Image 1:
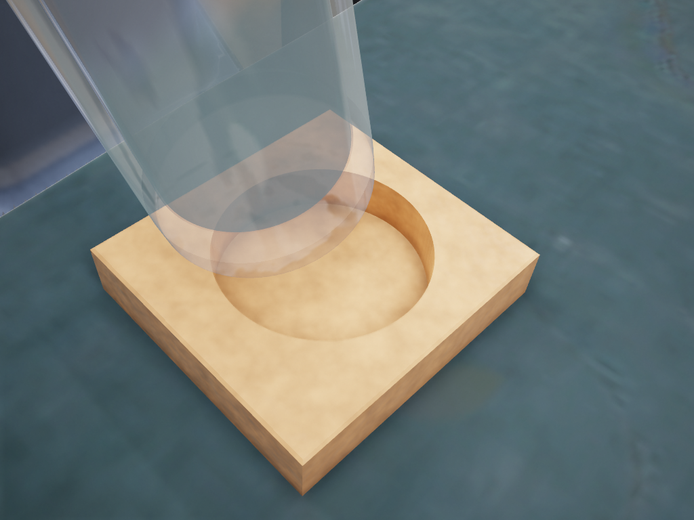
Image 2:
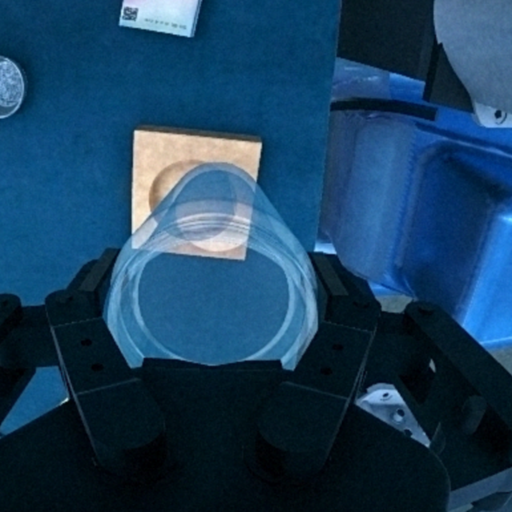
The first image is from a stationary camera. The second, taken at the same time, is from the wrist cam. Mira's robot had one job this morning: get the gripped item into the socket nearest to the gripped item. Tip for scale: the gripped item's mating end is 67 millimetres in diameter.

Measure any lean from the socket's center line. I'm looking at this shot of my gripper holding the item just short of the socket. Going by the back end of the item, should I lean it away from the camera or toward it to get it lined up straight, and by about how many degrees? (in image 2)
Away from the camera, 14°

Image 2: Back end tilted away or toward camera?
toward

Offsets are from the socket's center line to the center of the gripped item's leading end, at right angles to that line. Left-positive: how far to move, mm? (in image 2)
19.0 mm

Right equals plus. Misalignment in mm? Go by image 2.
19.0 mm

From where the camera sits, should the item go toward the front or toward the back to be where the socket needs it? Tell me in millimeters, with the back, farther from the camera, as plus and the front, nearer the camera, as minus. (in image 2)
+7.3 mm

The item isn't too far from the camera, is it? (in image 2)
No, it isn't.

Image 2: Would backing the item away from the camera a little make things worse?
No
